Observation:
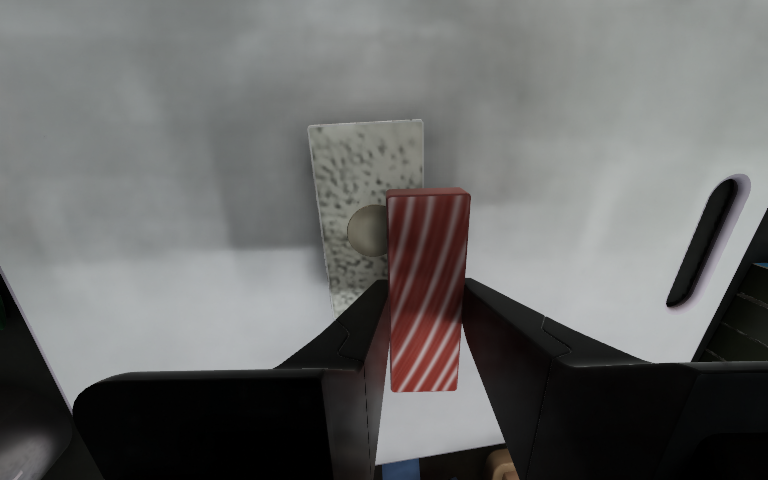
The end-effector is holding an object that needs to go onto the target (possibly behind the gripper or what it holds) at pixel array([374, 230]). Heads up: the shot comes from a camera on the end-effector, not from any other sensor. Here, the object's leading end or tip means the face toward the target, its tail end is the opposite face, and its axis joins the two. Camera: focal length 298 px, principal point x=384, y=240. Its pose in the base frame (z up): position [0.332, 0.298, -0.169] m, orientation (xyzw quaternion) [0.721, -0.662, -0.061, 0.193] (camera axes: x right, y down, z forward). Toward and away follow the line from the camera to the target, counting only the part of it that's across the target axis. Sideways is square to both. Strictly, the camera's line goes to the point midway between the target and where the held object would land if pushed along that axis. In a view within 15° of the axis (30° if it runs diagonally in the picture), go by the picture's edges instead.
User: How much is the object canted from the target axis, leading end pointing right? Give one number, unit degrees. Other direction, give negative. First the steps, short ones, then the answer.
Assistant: Leading end at x=422, y=289
10 mm back along its center line: x=425, y=304
If it were straight, that would be at x=430, y=305
The difference has a component of 4.1 px left
At about 2.98 px/mm, that's 4.1 / 2.98 = 1.4 mm
Its tail end leans asin(1.4 / 10) = 8° that way, so its leading end points right
Answer: 8
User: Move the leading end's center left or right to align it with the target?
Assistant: Left
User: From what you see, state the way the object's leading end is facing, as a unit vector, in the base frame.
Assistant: [-0.01, -0.17, -0.99]
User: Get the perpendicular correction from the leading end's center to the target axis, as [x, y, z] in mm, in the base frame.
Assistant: [20.0, 19.1, 0.0]
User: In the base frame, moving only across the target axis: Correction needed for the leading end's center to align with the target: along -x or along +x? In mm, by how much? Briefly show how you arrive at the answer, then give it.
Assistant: Move right ≈ -5.6 mm, along [0.53, -0.85, 0.00]
Move to the far side ≈ -27.0 mm, along [-0.85, -0.53, 0.00]
x: -5.6 × 0.53 + -27.0 × -0.85 = 20.0 mm
Answer: 20.0 mm +x
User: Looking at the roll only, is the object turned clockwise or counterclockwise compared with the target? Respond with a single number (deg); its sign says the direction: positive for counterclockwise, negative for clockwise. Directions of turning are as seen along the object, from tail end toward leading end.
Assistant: -1
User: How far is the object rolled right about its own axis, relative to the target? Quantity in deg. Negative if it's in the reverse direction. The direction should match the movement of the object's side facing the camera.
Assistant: 1
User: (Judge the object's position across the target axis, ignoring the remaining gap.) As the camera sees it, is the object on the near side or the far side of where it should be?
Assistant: the far side
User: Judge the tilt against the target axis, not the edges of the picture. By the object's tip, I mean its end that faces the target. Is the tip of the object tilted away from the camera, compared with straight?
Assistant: Yes
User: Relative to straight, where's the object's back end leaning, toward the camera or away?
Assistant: It's leaning toward the camera.
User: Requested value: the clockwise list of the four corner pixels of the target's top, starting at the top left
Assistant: x=305, y=125, x=425, y=118, x=425, y=308, x=333, y=321
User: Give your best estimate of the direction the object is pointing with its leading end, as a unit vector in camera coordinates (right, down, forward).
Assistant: [0.00, -0.34, 0.94]
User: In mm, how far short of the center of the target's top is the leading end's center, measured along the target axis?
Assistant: 5.7 mm
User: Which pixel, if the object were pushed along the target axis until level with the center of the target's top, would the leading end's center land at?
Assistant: x=417, y=282
